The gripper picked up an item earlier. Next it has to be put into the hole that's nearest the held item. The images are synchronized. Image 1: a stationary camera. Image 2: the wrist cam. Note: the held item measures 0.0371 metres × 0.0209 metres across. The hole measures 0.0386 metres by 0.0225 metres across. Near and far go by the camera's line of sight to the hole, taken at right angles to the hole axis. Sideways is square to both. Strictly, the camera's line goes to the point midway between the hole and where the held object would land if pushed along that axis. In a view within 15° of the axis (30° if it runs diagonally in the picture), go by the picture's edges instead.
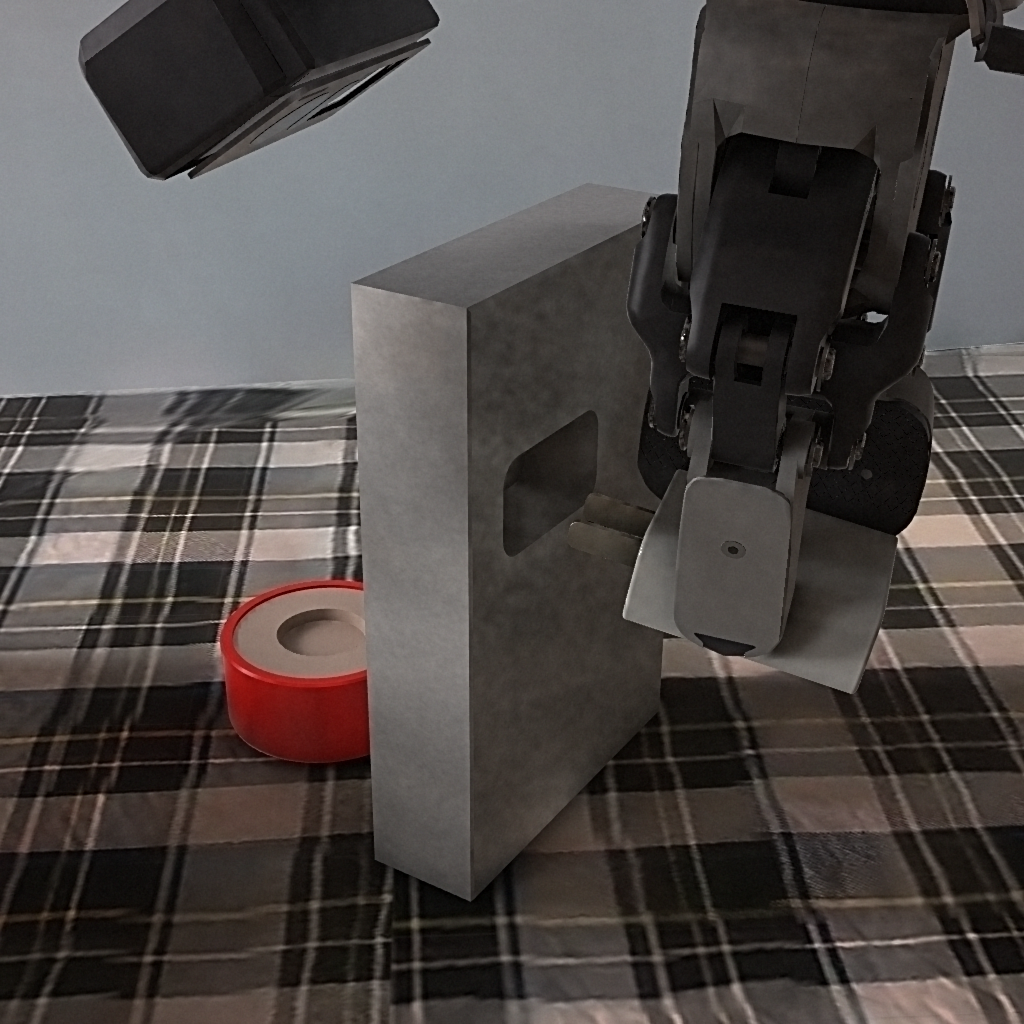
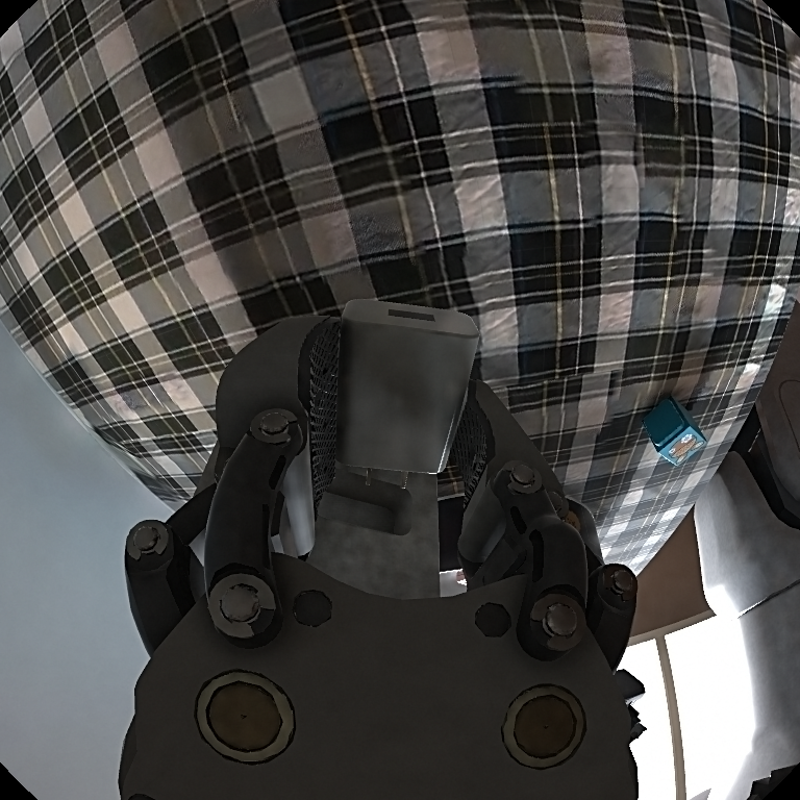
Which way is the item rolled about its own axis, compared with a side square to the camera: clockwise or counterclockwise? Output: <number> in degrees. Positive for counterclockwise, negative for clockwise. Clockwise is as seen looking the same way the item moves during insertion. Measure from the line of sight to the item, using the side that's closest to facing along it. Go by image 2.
5
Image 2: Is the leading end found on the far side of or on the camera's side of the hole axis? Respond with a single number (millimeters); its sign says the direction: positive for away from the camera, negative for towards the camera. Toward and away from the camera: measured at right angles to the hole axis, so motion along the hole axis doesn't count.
5.6
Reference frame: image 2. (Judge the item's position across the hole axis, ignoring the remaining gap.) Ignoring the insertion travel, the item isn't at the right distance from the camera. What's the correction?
Bring it closer to the camera.
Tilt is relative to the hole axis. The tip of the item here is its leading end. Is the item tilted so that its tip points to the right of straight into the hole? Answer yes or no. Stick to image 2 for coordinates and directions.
yes
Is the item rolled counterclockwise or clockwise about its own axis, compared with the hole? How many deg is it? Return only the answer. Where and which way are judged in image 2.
Clockwise, 1°
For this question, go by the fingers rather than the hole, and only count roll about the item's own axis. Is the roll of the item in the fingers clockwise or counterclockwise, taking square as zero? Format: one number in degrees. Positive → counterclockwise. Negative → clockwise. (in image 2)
1
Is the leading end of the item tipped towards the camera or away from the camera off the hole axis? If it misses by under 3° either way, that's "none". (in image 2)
Towards
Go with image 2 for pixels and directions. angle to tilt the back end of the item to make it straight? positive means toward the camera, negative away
+4°
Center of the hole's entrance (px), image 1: (552, 481)
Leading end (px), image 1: (577, 517)
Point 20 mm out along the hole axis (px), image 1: (635, 504)
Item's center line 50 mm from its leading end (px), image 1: (810, 592)
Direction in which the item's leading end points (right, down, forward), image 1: [-0.94, -0.30, 0.17]
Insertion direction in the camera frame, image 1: [-0.84, -0.24, 0.48]
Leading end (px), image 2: (385, 483)
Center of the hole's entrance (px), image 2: (364, 501)
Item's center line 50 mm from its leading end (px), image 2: (404, 359)
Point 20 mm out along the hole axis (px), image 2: (383, 472)
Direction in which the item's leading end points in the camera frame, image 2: [-0.13, 0.84, 0.52]
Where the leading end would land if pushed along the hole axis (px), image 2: (377, 494)
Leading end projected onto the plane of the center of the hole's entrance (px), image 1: (540, 507)
